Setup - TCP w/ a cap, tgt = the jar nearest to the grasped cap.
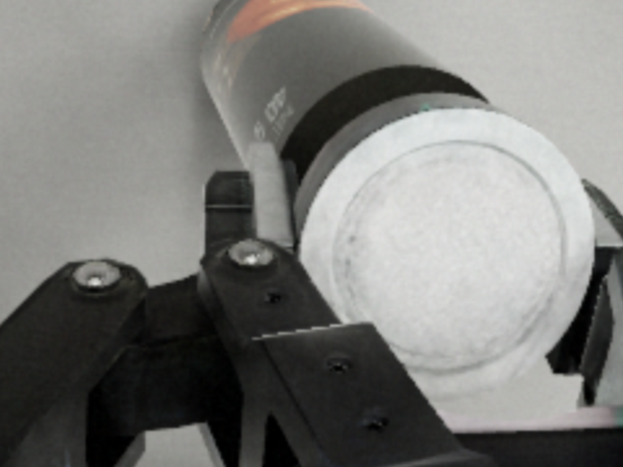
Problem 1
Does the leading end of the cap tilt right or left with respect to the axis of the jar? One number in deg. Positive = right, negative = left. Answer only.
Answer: 7
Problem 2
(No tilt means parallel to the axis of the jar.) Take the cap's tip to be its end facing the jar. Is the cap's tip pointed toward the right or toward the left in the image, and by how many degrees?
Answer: Toward the right, 7°
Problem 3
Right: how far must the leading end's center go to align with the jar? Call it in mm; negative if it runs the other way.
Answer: 1
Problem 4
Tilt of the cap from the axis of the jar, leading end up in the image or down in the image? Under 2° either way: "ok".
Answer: Down
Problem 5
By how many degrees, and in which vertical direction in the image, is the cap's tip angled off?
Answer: 8° down
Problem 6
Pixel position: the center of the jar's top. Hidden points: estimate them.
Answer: (396, 189)
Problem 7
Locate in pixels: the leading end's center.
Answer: (430, 234)
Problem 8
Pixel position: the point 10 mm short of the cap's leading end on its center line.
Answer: (447, 255)
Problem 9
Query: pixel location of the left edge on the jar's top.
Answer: (270, 195)
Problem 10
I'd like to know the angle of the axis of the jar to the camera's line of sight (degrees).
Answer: 28°
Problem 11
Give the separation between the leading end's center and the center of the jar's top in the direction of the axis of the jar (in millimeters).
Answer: 18 mm
